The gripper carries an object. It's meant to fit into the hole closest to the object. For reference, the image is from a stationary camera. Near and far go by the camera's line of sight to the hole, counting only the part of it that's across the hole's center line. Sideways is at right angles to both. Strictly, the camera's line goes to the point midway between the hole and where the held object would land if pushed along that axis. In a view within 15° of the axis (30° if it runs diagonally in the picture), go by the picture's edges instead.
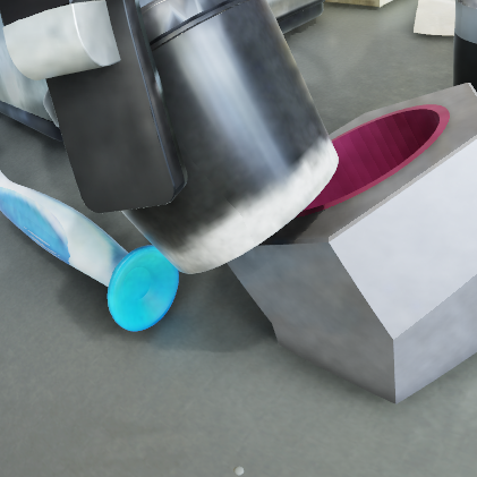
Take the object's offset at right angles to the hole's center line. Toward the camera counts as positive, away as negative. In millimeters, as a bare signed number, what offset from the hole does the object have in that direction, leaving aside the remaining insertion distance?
20
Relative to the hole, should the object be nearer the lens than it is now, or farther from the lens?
Farther
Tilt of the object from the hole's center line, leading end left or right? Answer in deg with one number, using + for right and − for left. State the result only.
3
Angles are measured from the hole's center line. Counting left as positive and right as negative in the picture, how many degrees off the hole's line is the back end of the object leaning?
3°
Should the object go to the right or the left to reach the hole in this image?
The right
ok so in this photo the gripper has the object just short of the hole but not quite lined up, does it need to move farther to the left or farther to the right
farther to the right
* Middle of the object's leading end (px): (256, 210)
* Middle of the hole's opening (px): (351, 156)
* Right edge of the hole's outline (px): (431, 109)
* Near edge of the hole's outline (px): (378, 178)
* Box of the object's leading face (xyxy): [177, 154, 340, 276]
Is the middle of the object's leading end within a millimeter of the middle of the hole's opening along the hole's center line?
No
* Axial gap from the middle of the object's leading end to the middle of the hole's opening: 6 mm
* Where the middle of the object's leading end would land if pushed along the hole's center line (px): (268, 229)
